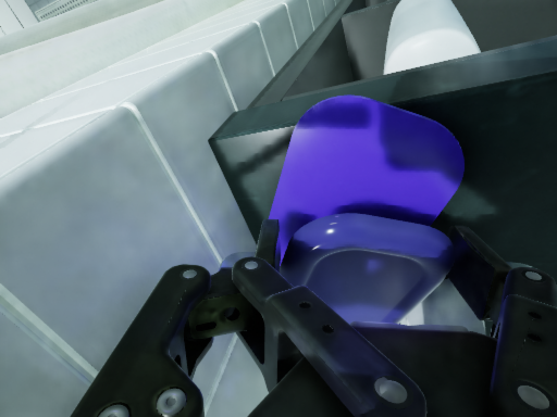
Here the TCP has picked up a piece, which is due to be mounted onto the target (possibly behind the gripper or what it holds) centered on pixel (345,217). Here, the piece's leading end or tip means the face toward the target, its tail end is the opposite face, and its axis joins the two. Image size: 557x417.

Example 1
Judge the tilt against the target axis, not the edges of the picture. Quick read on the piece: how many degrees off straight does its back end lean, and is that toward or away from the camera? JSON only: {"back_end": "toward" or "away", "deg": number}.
{"back_end": "away", "deg": 7}

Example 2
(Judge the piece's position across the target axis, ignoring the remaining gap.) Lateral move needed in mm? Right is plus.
-5.6 mm

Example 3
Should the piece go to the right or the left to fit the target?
It should go to the left.

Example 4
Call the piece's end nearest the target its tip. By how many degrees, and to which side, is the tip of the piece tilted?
13° to the left

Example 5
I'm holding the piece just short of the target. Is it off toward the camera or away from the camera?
It's off away from the camera.
